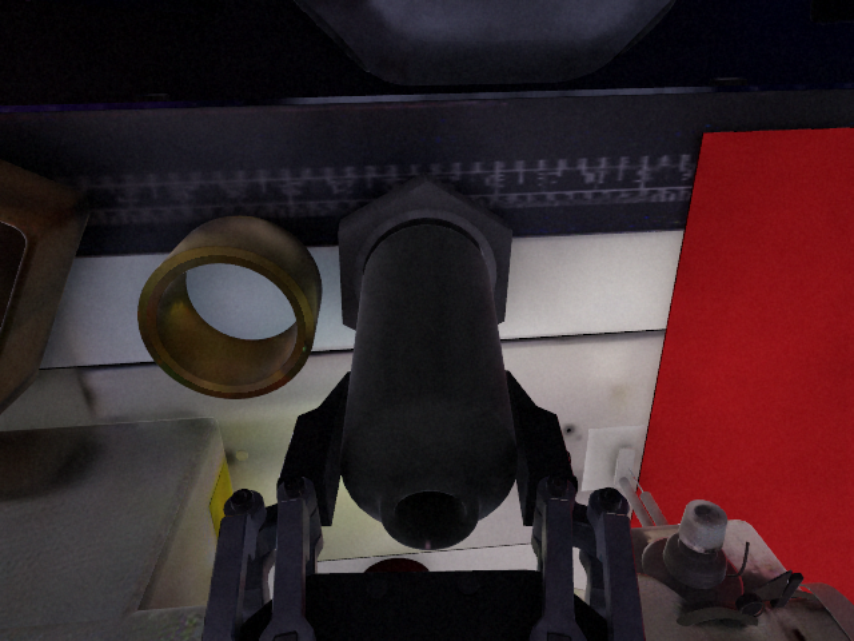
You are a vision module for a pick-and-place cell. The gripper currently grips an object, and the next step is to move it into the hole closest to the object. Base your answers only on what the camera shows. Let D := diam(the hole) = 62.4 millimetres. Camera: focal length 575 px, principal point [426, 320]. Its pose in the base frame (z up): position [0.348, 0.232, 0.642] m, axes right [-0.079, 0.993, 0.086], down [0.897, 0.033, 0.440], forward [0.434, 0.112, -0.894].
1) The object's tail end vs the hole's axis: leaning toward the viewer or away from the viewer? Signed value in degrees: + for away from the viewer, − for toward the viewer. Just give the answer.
3

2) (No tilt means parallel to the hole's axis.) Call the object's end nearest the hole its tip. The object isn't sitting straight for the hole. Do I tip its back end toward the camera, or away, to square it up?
Toward

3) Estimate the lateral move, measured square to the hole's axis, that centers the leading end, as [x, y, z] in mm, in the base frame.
[-0.4, -0.2, 0.0]

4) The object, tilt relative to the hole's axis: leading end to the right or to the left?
right

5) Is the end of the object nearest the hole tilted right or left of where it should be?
right

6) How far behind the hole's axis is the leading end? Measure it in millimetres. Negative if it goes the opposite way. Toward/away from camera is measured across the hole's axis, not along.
0.5

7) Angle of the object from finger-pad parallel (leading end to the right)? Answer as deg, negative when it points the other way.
-1

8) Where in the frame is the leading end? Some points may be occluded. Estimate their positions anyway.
[426, 283]

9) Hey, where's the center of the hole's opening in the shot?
[425, 279]

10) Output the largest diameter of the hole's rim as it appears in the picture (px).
126 px

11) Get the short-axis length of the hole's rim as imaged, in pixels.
116 px

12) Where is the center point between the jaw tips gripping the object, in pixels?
[428, 373]

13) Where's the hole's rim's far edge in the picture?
[437, 334]

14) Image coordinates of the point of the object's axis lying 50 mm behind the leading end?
[427, 336]

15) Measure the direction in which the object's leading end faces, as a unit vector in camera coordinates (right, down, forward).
[-0.01, -0.50, 0.87]

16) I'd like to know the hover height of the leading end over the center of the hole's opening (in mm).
3.5 mm

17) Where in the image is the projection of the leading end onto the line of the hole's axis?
[426, 282]

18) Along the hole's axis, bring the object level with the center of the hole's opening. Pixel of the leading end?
[425, 280]
